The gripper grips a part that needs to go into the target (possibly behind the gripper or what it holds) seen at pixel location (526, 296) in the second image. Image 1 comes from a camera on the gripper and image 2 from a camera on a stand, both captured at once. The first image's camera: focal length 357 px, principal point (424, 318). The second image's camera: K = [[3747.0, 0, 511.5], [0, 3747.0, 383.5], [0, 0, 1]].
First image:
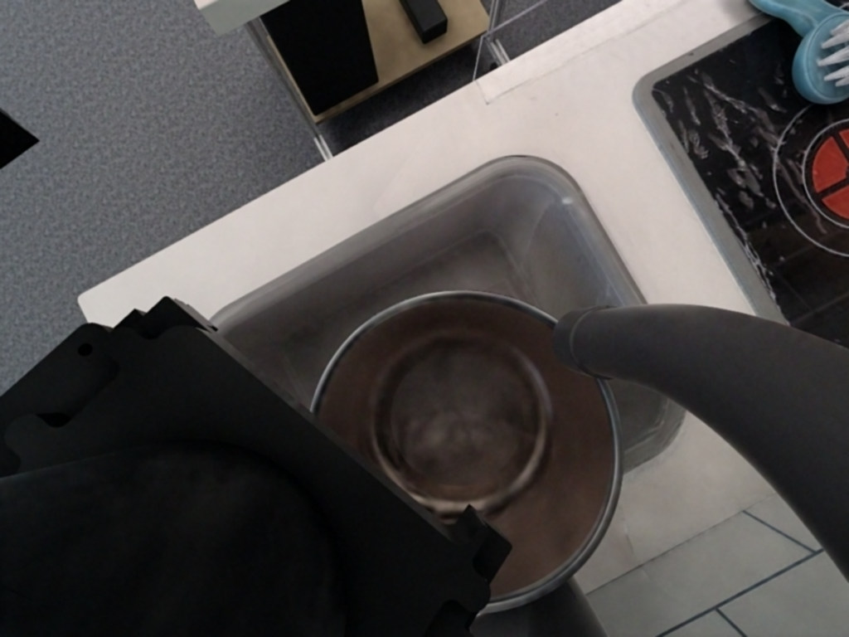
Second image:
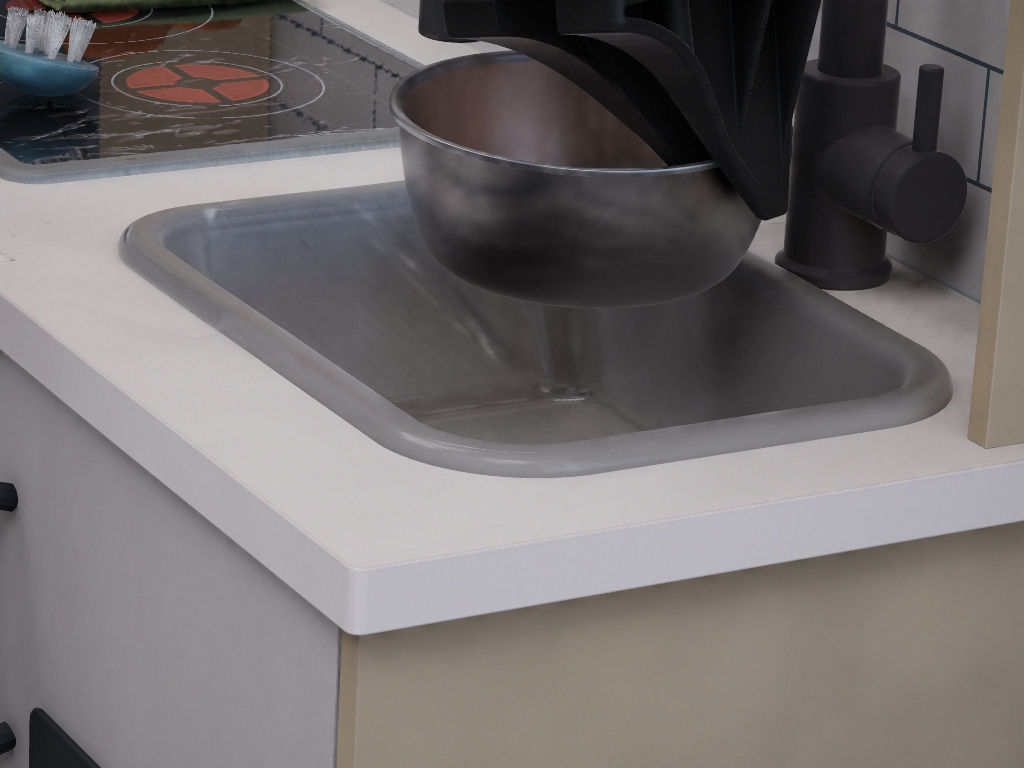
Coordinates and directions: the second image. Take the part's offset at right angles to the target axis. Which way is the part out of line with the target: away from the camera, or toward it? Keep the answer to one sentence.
It is out of line away from the camera.
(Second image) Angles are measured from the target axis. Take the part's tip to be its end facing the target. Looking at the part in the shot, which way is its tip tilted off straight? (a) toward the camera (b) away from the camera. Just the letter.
b
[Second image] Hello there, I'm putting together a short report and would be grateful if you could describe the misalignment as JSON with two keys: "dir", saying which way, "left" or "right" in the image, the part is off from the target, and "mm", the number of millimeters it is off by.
{"dir": "right", "mm": 16}
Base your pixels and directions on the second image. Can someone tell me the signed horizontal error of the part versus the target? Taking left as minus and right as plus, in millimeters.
+16 mm
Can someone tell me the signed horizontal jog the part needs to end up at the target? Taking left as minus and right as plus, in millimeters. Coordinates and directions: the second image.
-16 mm
